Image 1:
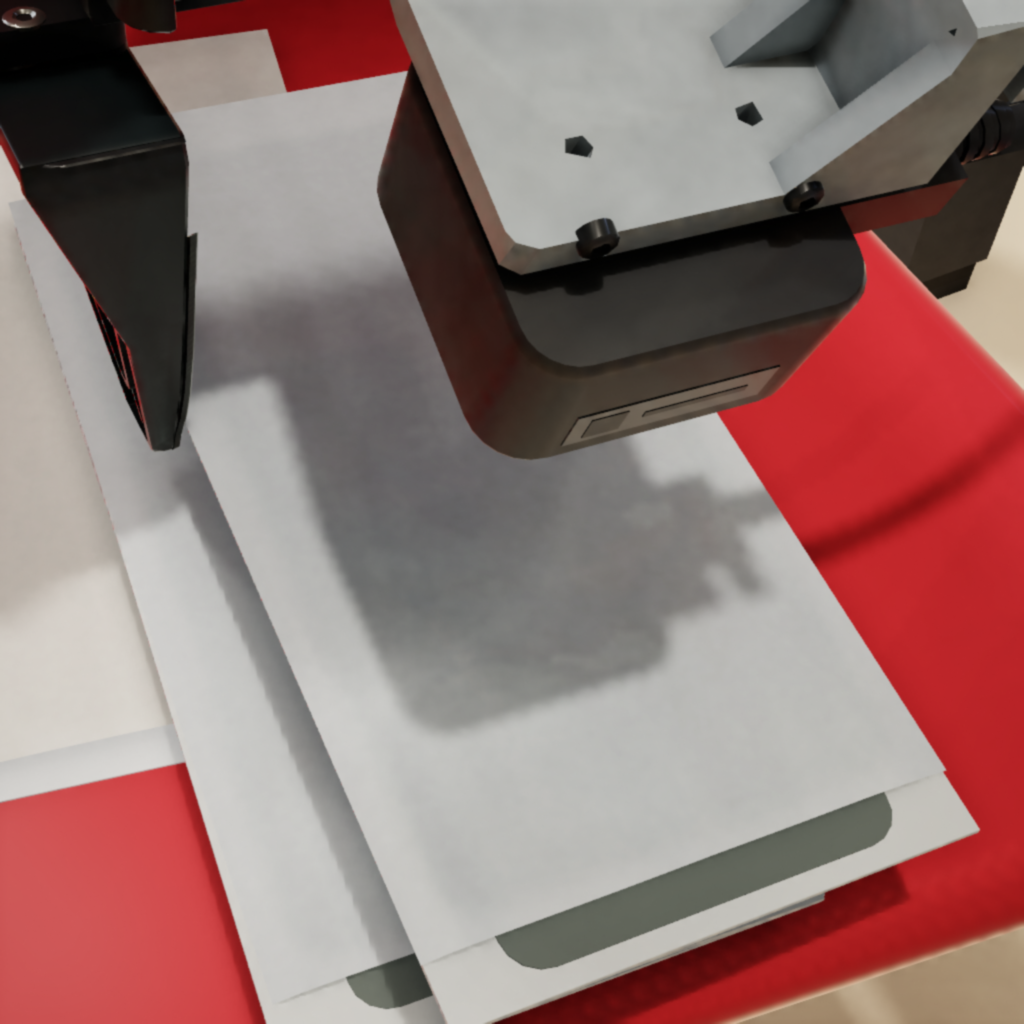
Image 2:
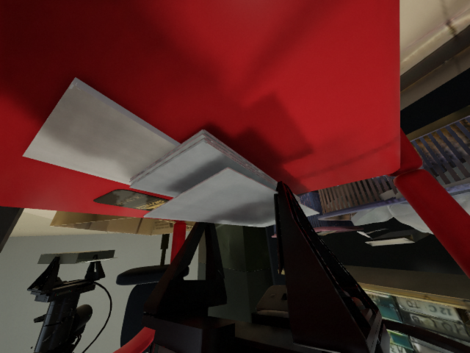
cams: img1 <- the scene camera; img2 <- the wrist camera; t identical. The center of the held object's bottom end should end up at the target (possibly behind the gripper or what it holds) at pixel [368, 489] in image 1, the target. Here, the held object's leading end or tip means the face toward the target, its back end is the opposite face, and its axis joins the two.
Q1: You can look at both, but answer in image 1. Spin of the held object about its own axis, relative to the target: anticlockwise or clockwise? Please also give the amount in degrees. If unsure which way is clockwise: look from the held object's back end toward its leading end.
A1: 2.6° anticlockwise
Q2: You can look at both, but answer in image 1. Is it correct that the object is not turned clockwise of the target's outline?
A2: Yes
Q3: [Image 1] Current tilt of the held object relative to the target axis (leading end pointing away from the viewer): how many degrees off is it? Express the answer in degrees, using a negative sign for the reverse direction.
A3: -1.6
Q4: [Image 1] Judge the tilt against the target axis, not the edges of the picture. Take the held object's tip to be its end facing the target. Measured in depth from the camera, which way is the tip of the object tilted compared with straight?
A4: Toward the camera
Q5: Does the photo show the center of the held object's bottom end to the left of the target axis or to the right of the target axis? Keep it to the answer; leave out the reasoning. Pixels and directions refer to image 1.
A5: right
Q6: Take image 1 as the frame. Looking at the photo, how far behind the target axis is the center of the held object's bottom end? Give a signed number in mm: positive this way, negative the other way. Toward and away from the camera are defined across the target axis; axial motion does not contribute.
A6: -4
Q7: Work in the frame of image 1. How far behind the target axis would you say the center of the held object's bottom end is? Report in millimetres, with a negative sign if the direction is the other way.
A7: -4
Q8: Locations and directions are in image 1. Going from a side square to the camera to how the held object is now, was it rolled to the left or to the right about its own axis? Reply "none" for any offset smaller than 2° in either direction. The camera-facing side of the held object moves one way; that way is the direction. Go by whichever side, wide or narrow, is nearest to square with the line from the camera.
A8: right
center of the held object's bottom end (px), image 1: (471, 448)
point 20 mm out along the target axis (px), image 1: (367, 415)
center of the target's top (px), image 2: (237, 198)
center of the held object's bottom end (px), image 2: (256, 213)
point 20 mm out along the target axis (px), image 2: (239, 217)
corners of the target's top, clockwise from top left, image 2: (127, 188), (203, 142), (301, 203), (248, 214)
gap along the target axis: 17 mm
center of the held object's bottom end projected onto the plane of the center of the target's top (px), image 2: (254, 197)
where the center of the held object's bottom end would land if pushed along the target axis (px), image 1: (466, 511)
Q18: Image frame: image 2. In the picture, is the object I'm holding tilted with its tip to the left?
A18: Yes
